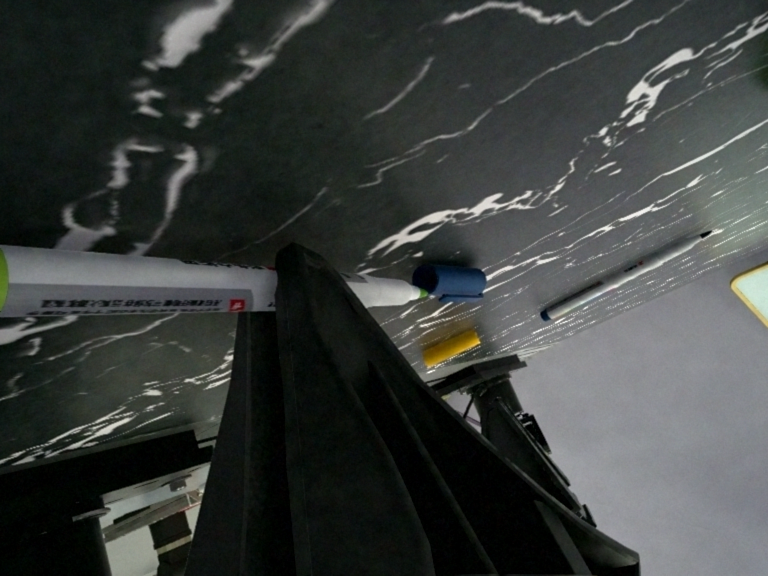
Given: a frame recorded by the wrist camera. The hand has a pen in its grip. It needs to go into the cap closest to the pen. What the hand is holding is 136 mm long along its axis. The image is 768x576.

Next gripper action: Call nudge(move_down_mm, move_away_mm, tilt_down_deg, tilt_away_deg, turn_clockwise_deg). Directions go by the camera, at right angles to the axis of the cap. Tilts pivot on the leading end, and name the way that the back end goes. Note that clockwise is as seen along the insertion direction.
nudge(-4.7, 2.0, 0, 0, 0)
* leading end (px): (426, 293)
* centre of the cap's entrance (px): (425, 279)
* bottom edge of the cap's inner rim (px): (424, 293)
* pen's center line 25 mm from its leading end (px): (386, 292)
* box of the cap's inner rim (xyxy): [413, 266, 436, 292]
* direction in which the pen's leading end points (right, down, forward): [0.55, 0.02, 0.83]
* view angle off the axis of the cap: 29.5°
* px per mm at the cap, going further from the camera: 2.5
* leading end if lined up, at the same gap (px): (421, 279)
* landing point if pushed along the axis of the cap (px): (429, 293)
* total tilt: 0.2°
